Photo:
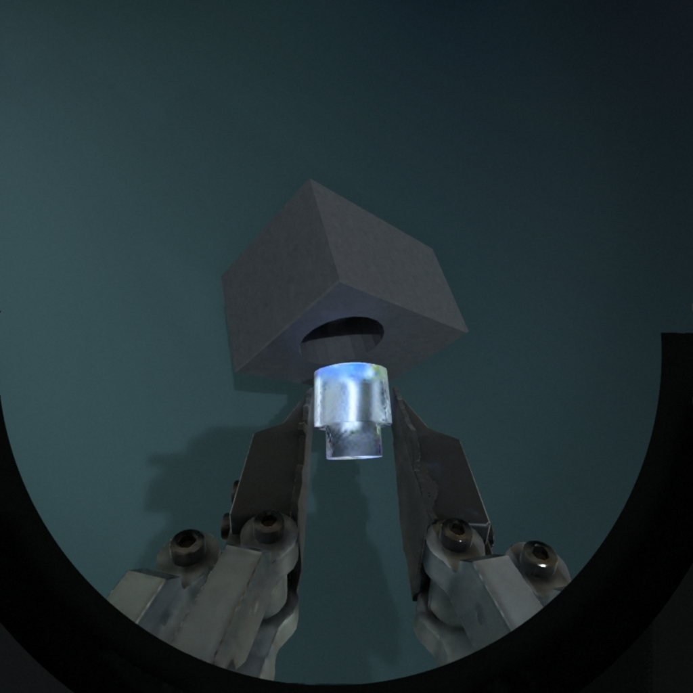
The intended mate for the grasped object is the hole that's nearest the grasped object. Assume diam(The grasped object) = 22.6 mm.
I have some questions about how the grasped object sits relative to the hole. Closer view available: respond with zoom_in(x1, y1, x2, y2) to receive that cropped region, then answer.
zoom_in(270, 230, 530, 490)
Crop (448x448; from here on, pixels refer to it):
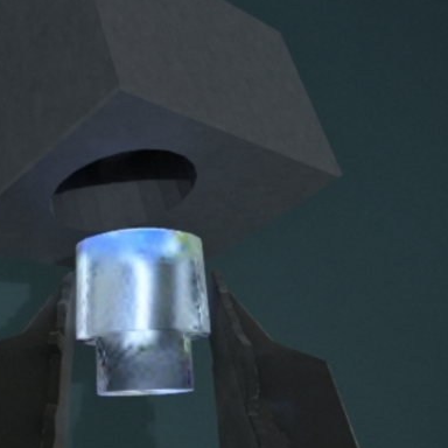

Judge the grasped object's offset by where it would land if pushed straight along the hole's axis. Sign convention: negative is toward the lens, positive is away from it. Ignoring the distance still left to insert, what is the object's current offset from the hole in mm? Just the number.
-2

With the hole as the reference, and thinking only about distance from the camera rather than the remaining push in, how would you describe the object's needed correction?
Further from the camera

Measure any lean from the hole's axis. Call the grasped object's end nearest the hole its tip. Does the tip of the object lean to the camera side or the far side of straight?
It leans to the camera side, by 12°.

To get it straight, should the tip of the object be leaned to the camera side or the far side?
Lean it 12° to the far side.

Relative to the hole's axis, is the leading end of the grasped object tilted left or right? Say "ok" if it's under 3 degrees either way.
Right

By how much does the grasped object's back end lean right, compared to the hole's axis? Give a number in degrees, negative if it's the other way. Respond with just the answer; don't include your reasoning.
-12
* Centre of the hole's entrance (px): (124, 192)
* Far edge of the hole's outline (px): (133, 226)
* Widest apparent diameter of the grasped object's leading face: 126 px
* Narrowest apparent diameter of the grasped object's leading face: 30 px
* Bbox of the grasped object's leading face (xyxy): [75, 223, 201, 254]
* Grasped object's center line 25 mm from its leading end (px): (145, 385)
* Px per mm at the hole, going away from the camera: 2.7
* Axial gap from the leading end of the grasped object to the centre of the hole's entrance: 11 mm
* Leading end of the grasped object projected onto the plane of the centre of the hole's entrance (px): (123, 187)
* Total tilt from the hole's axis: 17 degrees
